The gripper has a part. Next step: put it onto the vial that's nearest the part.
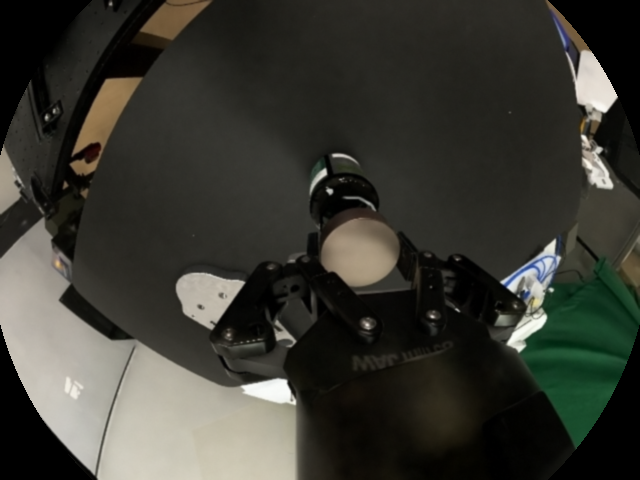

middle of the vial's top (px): [349, 223]

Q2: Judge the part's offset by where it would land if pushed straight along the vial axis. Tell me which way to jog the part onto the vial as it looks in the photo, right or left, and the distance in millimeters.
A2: Left, 2 millimeters

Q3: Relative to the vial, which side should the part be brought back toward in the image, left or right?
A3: Left
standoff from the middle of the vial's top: 22 mm
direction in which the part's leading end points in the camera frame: [-0.03, -0.50, 0.86]
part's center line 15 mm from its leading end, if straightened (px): [360, 255]
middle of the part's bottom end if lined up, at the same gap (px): [353, 239]
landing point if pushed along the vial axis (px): [352, 226]
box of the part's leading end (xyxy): [319, 207, 392, 271]
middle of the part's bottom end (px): [356, 242]

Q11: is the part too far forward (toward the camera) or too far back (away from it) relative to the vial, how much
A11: too far back, 3 mm

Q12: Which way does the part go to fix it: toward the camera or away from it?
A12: Toward the camera, 3 mm.
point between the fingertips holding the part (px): [354, 241]
